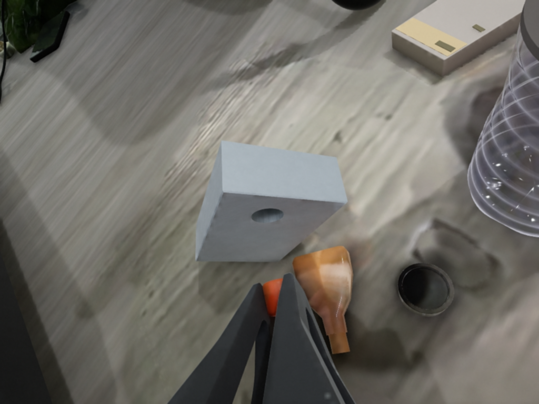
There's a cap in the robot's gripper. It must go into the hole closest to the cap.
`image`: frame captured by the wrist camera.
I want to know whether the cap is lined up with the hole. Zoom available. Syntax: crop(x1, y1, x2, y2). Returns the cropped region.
crop(230, 200, 370, 340)
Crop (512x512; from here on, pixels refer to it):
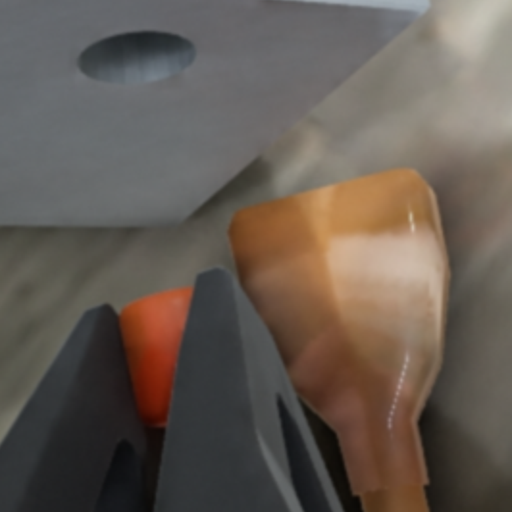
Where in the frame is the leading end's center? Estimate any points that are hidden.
(169, 298)
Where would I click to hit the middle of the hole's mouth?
(137, 58)
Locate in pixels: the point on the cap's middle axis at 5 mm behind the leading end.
(178, 341)
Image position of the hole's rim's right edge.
(197, 52)
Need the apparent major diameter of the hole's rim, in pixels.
120 px
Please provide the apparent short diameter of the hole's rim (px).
52 px
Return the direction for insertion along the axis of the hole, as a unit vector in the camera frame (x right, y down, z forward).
[-0.10, -0.88, 0.47]
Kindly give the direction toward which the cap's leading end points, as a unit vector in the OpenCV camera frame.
[-0.20, -0.88, 0.43]
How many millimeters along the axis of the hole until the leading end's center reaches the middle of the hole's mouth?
27.7 mm
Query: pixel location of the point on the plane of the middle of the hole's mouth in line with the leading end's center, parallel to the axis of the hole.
(146, 84)
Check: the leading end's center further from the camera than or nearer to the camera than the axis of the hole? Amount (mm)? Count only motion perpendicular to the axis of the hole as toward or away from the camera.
Further, 7.9 mm
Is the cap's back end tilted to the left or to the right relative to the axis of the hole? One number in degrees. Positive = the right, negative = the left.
6
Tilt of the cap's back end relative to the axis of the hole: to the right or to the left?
Right
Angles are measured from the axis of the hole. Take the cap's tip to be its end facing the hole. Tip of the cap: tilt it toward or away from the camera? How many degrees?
Away, 3°
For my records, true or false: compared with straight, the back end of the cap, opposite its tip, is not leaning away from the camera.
False
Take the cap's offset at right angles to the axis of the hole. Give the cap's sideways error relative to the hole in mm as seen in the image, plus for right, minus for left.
+0.8 mm
